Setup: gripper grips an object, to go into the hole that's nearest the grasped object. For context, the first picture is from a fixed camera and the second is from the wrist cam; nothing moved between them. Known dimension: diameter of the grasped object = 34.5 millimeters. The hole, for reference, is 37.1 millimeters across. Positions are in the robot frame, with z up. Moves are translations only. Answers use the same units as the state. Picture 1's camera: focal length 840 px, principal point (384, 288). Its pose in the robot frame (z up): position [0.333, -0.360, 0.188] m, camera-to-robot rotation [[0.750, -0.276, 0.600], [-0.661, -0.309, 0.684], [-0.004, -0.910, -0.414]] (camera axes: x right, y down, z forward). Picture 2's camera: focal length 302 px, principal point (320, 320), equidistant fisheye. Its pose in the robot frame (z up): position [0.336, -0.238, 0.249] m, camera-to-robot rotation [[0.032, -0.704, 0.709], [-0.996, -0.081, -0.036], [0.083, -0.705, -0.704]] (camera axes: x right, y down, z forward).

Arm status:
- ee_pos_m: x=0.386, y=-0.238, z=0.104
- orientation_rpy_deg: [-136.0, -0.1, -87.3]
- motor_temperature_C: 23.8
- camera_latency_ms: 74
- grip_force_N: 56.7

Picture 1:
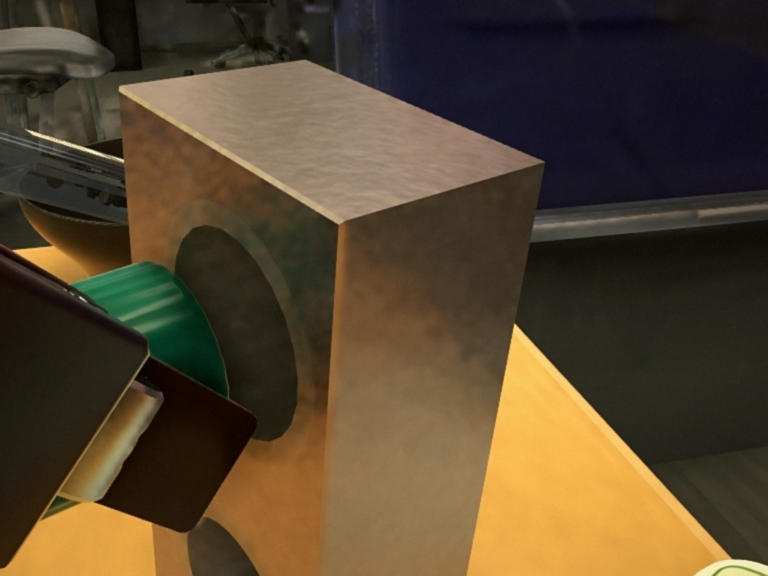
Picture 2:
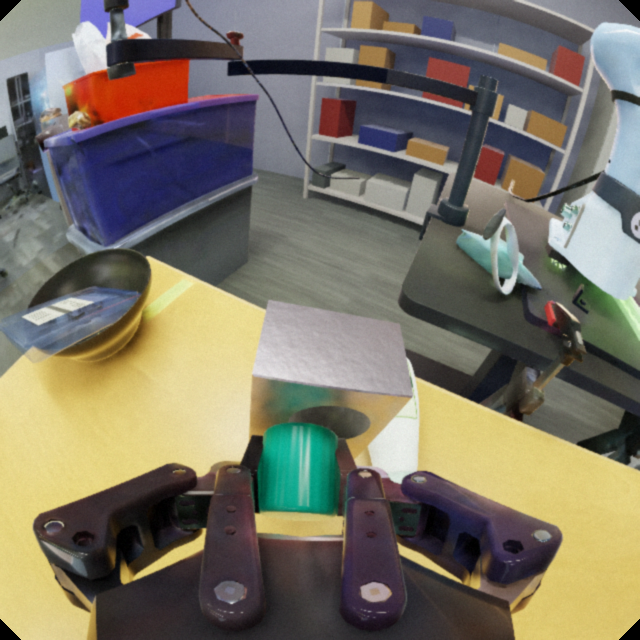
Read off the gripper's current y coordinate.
-0.238 m

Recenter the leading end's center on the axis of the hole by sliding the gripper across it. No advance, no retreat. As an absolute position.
x=0.386, y=-0.251, z=0.111
